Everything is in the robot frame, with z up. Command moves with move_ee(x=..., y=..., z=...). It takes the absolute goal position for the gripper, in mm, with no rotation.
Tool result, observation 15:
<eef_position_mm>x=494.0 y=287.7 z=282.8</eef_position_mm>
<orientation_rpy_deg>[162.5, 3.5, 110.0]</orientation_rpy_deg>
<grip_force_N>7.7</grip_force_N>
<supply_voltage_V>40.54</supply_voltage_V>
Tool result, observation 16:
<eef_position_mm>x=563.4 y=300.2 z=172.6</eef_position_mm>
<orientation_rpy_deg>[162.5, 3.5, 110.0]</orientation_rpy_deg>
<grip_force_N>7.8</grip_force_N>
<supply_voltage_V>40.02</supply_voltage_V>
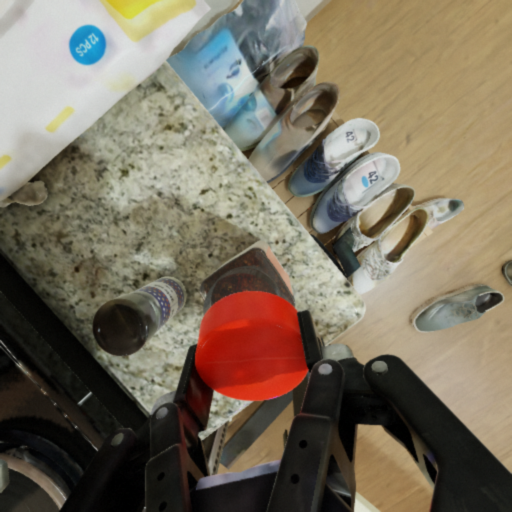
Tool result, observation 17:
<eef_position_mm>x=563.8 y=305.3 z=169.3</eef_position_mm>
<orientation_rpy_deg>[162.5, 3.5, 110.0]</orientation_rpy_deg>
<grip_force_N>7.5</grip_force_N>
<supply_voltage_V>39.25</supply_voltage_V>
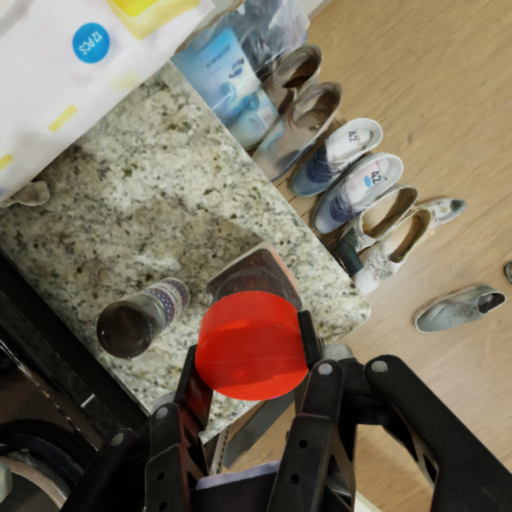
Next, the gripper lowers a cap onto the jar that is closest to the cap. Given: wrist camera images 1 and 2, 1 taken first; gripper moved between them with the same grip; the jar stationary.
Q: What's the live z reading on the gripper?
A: 169.3
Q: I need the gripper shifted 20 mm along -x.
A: move_ee(x=543.8, y=305.3, z=169.3)
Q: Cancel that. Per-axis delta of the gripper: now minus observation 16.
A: x=0.4 y=5.1 z=-3.3
